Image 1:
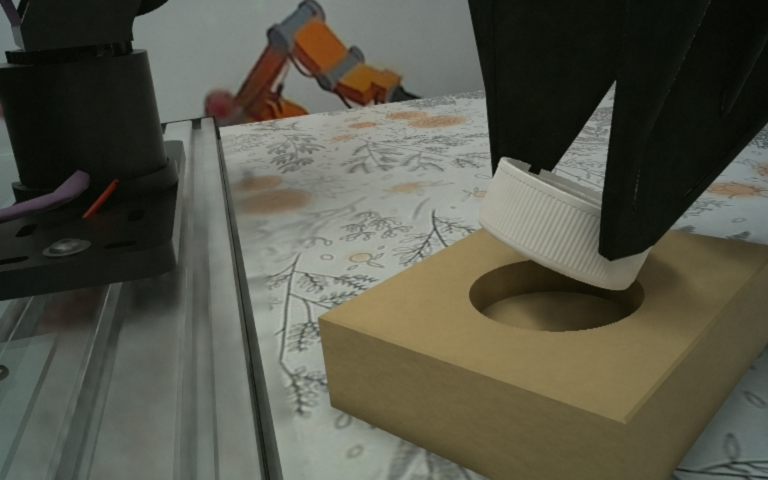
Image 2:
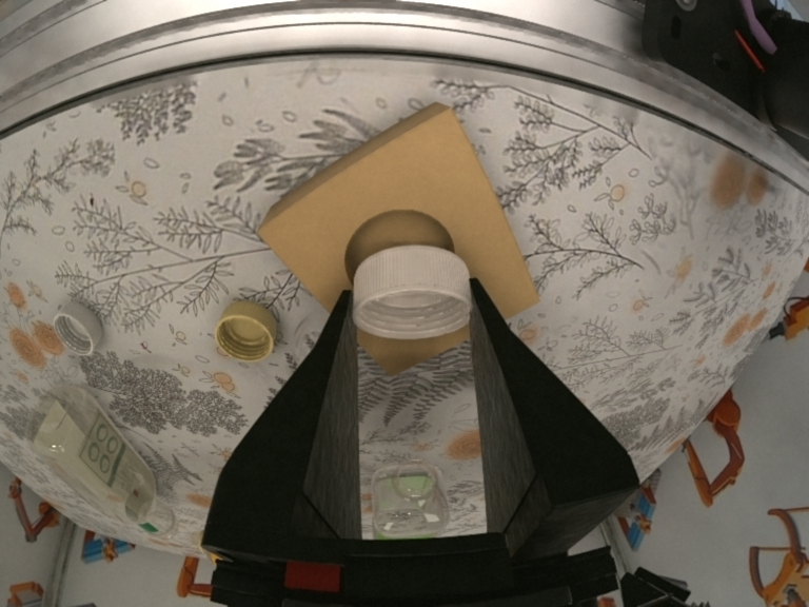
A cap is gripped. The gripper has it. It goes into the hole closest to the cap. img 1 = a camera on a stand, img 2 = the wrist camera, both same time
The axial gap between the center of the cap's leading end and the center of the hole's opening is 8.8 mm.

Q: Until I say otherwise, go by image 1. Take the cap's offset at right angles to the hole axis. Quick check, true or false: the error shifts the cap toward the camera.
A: False

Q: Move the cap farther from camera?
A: No

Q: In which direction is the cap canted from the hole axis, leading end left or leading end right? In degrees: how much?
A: Left, 26.0 degrees

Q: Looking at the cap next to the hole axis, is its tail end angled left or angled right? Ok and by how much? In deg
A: Right, 26.0 degrees

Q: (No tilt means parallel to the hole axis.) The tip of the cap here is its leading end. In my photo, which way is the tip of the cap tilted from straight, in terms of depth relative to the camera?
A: Toward the camera

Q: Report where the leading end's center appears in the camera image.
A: (550, 253)

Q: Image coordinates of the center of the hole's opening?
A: (554, 291)

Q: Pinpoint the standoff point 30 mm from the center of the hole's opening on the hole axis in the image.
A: (551, 171)

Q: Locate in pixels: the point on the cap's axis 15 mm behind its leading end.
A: (577, 196)

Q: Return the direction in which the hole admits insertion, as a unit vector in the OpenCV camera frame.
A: [0.10, 0.93, 0.35]

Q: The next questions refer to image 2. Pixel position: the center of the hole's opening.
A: (400, 261)

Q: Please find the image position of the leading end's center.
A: (411, 275)

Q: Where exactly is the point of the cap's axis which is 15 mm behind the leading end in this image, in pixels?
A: (413, 314)

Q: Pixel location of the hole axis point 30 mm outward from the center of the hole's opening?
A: (411, 310)

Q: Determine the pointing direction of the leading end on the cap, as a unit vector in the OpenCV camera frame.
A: [-0.04, -0.90, 0.43]

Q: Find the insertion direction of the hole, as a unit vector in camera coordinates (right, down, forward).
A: [-0.12, -0.59, 0.80]

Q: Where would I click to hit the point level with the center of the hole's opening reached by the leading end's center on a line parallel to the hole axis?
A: (408, 262)

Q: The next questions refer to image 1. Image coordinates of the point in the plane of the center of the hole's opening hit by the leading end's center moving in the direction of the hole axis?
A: (551, 285)
